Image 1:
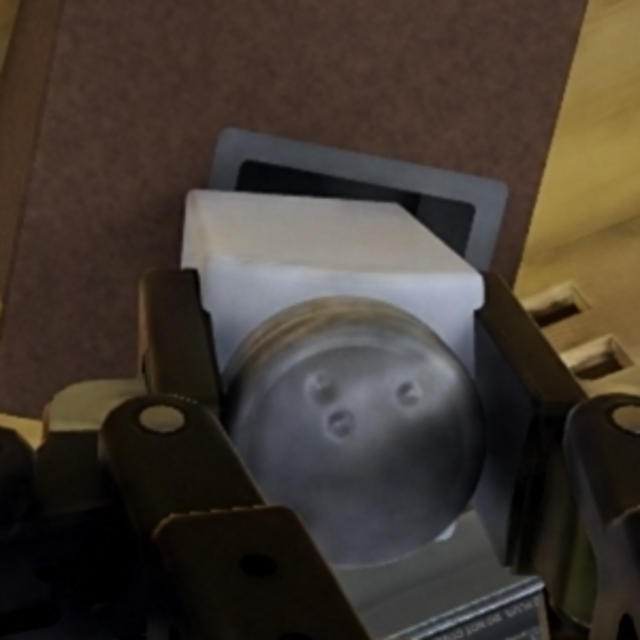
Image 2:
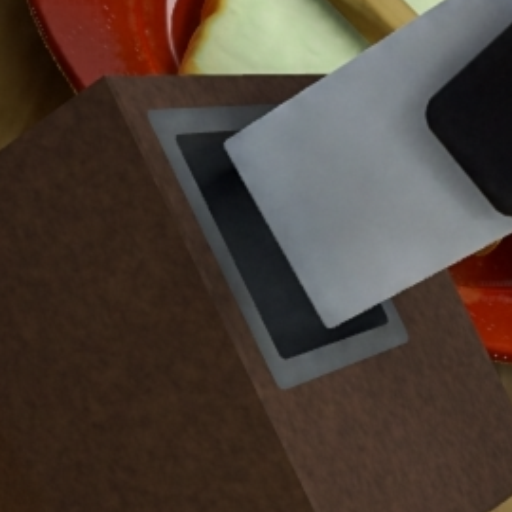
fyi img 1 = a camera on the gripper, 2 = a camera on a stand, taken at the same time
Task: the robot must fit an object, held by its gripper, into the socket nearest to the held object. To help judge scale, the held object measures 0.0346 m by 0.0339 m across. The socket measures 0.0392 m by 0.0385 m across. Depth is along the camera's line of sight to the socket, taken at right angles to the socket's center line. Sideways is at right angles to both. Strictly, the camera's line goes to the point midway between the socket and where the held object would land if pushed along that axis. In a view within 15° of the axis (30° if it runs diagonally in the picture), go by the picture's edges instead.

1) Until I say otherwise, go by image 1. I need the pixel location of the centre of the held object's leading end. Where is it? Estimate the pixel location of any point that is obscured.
(284, 301)
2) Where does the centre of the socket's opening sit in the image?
(332, 298)
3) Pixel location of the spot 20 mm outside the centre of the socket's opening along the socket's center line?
(354, 331)
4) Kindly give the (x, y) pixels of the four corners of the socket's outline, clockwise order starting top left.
(241, 157), (477, 204), (420, 433), (191, 389)
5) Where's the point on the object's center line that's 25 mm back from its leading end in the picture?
(304, 344)
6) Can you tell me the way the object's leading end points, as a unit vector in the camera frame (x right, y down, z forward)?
[0.03, -0.17, 0.98]
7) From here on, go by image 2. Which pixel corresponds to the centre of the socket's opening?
(289, 235)
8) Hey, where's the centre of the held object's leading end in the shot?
(317, 217)
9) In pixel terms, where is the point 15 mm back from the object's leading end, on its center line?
(385, 177)
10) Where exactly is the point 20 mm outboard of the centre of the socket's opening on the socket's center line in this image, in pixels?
(382, 181)
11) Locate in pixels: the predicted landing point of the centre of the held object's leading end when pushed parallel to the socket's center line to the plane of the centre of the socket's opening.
(308, 222)
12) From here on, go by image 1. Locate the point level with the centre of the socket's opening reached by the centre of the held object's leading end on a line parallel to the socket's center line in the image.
(282, 298)
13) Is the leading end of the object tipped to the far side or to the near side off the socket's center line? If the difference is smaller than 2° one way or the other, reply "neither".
neither
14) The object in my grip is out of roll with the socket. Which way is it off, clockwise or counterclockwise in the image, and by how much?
Counterclockwise, by 7°.
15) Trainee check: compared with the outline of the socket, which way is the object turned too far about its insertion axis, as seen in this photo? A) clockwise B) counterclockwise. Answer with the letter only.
B
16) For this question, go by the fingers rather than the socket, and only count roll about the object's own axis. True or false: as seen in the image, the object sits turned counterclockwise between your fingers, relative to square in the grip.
False
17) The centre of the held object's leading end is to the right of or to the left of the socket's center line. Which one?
left
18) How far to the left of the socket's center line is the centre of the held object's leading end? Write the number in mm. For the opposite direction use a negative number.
7
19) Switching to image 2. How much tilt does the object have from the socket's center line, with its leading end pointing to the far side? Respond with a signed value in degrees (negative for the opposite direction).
-1
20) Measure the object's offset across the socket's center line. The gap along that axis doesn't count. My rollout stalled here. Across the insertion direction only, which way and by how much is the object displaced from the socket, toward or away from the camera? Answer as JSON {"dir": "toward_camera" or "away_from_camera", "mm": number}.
{"dir": "away_from_camera", "mm": 8}
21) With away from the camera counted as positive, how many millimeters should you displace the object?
-8 mm
